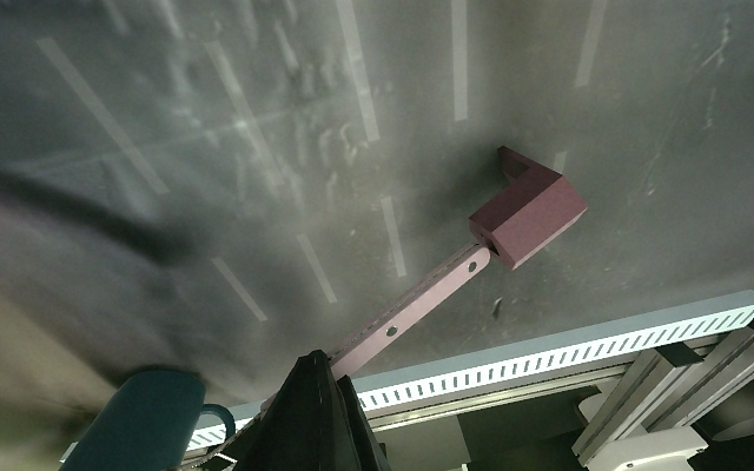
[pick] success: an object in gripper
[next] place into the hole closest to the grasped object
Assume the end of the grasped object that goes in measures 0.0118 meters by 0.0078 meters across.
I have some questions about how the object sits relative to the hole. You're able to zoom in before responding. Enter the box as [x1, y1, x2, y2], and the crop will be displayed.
[410, 190, 530, 310]
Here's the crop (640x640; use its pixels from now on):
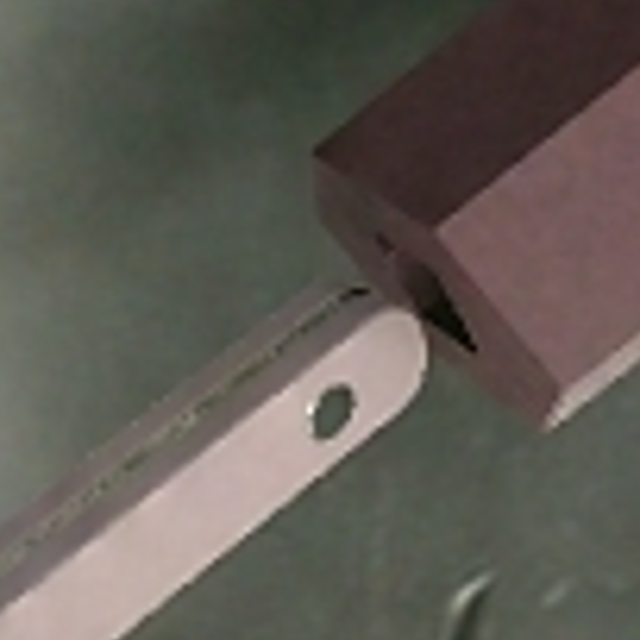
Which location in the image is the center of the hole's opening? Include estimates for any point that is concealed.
x=426, y=293
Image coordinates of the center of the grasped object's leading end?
x=393, y=317
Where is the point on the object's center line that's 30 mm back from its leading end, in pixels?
x=134, y=523
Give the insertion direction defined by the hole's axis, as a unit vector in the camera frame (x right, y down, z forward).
[0.77, -0.64, -0.07]
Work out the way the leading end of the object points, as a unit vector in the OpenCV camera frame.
[0.80, -0.57, 0.17]
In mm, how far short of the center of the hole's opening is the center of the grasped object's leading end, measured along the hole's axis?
3.5 mm
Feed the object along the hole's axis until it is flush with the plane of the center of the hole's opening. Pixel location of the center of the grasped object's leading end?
x=425, y=292
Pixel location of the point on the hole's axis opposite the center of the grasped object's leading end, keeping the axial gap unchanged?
x=394, y=318
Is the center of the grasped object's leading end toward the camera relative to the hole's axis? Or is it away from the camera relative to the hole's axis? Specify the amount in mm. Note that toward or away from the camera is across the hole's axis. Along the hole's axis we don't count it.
Hard to tell from this view: probably between 7.0 mm toward and 3.0 mm away. I'd look again from closer, or from another side.
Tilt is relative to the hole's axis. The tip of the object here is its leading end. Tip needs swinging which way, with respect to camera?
Toward the camera.
